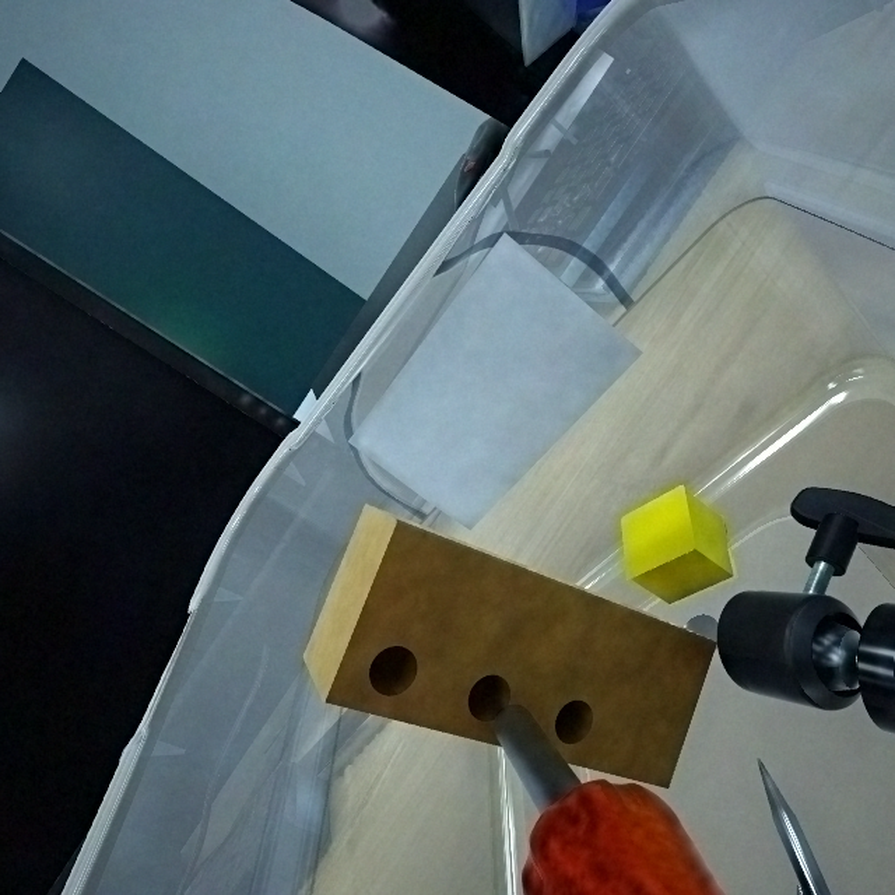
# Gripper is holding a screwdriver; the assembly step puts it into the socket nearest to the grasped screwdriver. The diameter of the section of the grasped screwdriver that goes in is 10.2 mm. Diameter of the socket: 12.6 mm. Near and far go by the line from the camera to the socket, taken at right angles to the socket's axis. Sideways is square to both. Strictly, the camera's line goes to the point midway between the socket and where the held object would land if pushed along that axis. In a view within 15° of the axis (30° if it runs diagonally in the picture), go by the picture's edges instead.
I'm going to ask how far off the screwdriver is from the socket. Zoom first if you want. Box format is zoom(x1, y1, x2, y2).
zoom(430, 640, 610, 820)
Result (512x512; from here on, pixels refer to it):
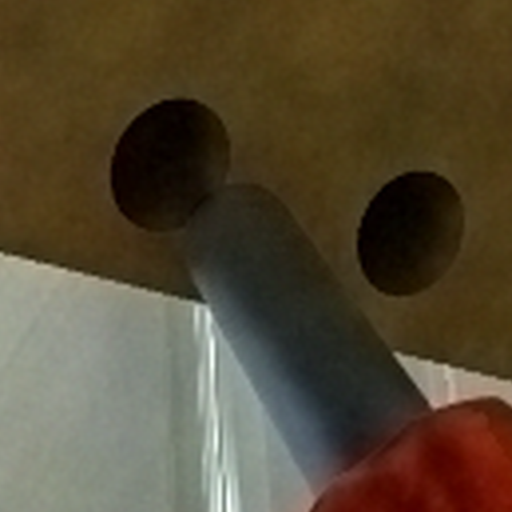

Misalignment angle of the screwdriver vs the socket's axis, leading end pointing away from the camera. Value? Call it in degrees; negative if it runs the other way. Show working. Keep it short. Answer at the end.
If it were straight, the screwdriver would be seen about 38° from end-on
It's seen about 29° from end-on
Its rear end leans 38 - 29 = 9° closer to the camera, so its leading end points farther from the camera
=> 9
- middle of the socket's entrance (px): (171, 165)
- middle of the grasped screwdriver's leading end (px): (236, 237)
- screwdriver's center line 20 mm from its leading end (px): (309, 352)
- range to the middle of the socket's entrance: 18.1 cm
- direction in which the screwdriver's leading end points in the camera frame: [-0.18, -0.01, 0.98]
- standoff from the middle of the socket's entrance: 11.7 mm
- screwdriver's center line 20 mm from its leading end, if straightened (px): (356, 354)
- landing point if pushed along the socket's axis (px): (178, 181)
